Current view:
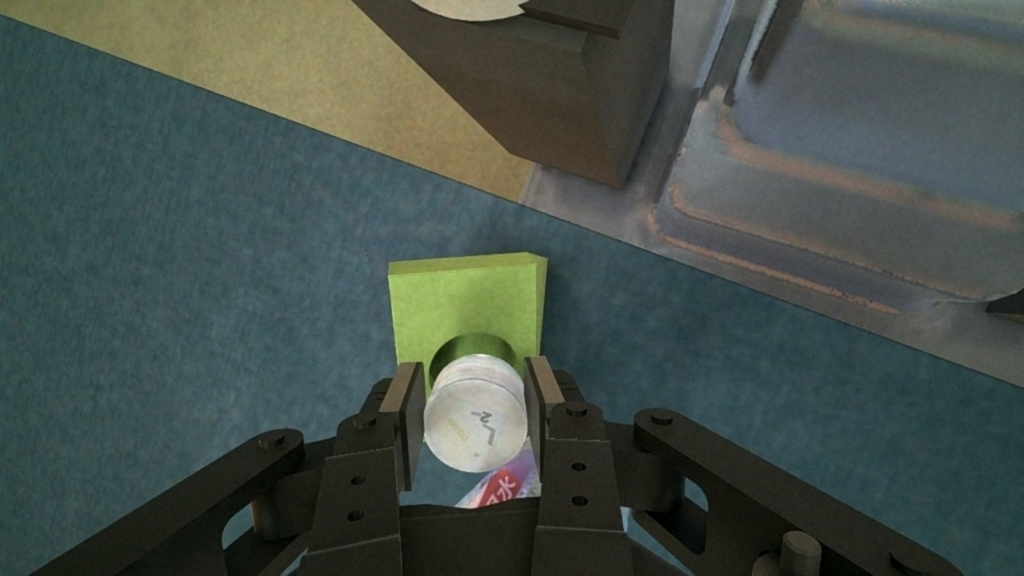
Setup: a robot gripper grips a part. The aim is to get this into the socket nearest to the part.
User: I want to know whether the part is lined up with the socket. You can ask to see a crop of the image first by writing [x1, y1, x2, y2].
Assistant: [400, 290, 580, 470]
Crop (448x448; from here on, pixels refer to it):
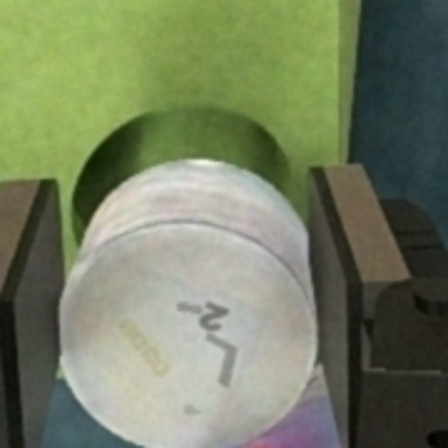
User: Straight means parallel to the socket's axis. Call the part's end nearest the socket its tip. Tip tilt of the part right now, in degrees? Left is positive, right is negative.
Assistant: -11°
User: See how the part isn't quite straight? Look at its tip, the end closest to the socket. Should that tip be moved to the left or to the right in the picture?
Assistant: Left
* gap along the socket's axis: 13.5 mm
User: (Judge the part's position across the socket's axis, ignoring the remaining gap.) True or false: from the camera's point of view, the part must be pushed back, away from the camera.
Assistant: False
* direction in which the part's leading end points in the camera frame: [0.00, -0.24, 0.97]
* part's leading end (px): (197, 264)
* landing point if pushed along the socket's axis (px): (184, 217)
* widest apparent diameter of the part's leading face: 231 px
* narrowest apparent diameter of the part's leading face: 210 px
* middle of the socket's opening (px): (185, 206)
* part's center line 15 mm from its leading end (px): (189, 317)
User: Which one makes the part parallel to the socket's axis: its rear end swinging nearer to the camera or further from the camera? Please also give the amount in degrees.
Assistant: 9 degrees further
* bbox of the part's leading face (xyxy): [83, 157, 312, 367]
